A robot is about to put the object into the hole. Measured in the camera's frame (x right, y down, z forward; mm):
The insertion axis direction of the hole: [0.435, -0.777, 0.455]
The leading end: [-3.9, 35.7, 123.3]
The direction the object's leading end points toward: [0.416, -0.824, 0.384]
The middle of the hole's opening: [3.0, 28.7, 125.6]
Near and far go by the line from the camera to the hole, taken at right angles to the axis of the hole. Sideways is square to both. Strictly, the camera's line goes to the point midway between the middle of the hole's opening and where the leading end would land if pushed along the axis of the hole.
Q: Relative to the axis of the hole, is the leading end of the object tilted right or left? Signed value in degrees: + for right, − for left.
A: -2
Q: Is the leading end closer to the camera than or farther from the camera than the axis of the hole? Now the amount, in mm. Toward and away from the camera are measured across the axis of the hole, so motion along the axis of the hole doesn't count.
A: 1.9 mm farther
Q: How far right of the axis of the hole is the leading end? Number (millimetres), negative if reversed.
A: -2.8
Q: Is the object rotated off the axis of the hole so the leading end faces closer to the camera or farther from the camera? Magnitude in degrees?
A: 5° closer
